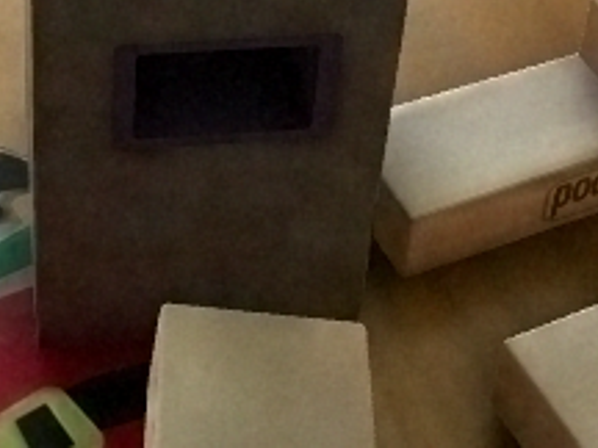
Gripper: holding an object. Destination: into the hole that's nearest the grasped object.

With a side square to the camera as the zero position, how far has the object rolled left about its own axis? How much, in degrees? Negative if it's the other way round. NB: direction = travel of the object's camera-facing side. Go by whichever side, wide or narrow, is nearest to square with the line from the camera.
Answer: -8.7
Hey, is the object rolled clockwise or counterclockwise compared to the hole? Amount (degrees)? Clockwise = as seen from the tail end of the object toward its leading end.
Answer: clockwise, 4.5°
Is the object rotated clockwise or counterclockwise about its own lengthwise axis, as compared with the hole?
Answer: clockwise
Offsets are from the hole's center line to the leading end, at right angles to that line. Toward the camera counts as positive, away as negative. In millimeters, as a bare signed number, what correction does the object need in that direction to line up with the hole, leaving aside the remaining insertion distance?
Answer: 5.1
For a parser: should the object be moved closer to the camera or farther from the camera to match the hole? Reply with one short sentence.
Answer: It should be moved closer to the camera.
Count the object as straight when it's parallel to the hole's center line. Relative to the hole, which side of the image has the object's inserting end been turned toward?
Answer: Right
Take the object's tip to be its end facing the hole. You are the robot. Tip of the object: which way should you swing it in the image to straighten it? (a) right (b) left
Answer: b
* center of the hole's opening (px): (226, 92)
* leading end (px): (255, 349)
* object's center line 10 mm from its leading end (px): (256, 423)
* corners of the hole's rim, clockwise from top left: (136, 54), (321, 44), (311, 128), (133, 139)
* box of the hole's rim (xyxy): [133, 44, 321, 139]
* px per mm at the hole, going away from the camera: 5.2
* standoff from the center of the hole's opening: 38.8 mm
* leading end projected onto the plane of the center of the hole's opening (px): (211, 123)
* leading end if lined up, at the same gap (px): (273, 316)
